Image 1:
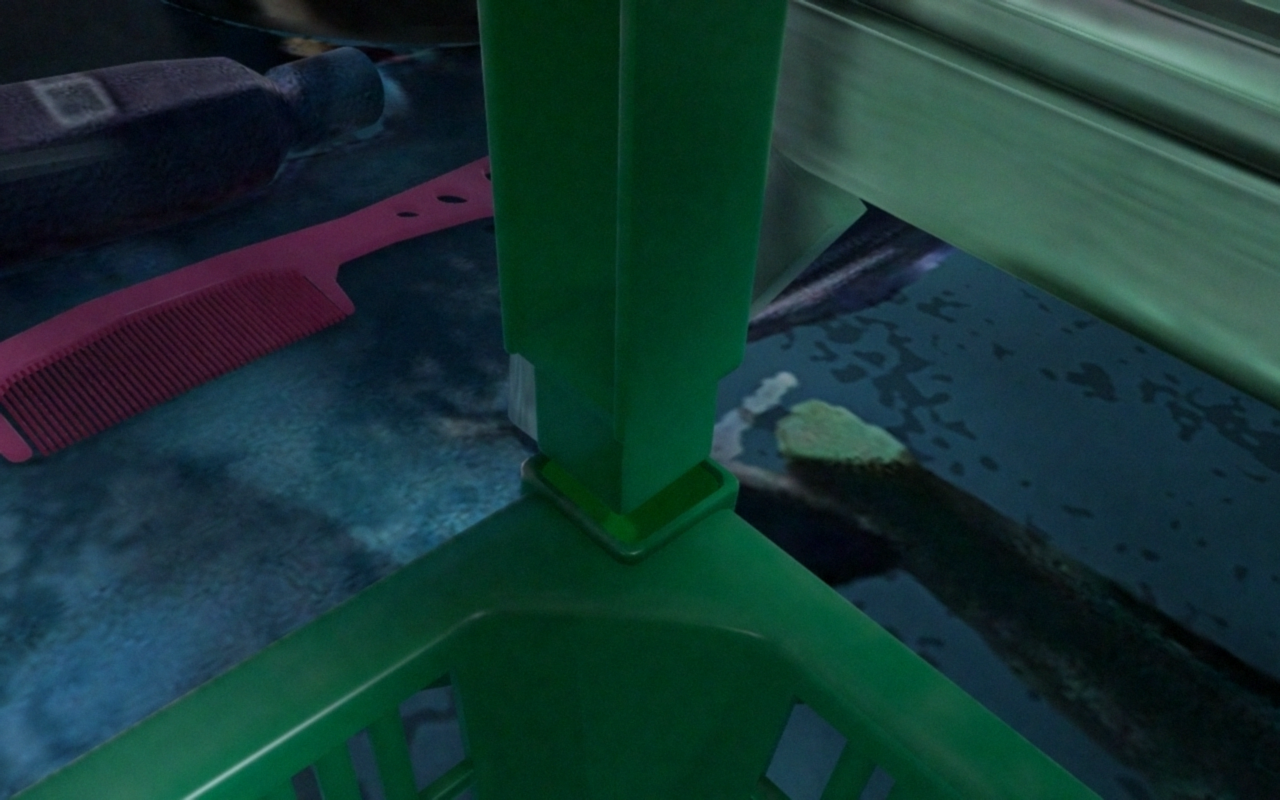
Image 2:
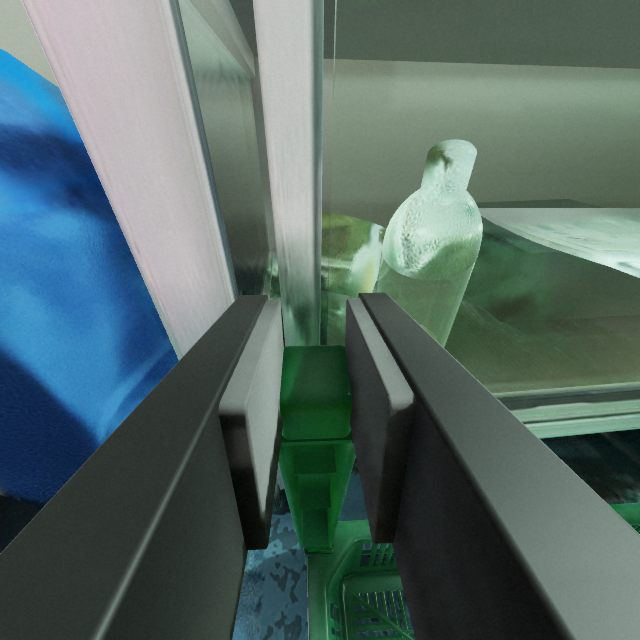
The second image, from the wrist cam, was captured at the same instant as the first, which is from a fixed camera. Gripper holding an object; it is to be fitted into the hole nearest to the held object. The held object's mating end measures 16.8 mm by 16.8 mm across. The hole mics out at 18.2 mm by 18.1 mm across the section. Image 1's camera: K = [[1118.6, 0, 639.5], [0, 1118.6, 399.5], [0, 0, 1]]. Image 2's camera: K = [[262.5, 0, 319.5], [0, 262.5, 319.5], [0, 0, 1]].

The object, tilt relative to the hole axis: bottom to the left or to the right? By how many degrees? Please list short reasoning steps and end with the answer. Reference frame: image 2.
Bottom at (315, 533)
50 mm back along its center line: (315, 517)
If it were straight, that would be at (315, 507)
The difference has a component of 0.5 px to the right
At about 1.62 px/mm, that's 0.5 / 1.62 = 0.3 mm
Its top leans asin(0.3 / 50) = 0° that way
=> 0 degrees
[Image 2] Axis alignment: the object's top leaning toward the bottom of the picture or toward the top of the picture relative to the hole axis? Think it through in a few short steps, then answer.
Bottom at (315, 533)
50 mm back along its center line: (315, 517)
If it were straight, that would be at (315, 507)
The difference has a component of 10.1 px toward the bottom of the picture
At about 1.92 px/mm, that's 10.1 / 1.92 = 5.3 mm
Its top leans asin(5.3 / 50) = 6° that way, so its bottom points toward the top of the picture
=> down
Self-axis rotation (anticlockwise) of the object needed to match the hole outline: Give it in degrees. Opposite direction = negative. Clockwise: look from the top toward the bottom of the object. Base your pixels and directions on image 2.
1
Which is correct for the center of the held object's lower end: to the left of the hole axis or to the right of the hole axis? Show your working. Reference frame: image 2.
Bottom at (315, 533), hole at (318, 534)
Gap along the axis ≈ 1.5 mm
Pushed straight in, it lands at (315, 534)
Its miss has a component of 3.0 px to the left
Scale that way ≈ 1.35 px/mm
Offset = 3.0 / 1.35 = 2.2 mm
=> left
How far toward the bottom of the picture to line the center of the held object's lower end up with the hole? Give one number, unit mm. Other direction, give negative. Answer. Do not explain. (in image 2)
0.5
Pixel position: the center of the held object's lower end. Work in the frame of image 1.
(624, 453)
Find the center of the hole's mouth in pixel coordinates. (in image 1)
(631, 472)
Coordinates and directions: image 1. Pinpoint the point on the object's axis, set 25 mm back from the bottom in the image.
(628, 305)
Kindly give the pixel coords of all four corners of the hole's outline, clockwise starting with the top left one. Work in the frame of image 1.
(532, 464), (633, 407), (729, 480), (629, 546)
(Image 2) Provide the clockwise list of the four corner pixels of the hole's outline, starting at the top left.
(306, 520), (329, 519), (331, 549), (306, 551)
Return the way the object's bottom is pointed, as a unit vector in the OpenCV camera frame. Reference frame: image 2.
[-0.01, 0.74, 0.67]
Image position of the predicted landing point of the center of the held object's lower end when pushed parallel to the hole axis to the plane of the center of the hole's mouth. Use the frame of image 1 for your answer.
(623, 461)
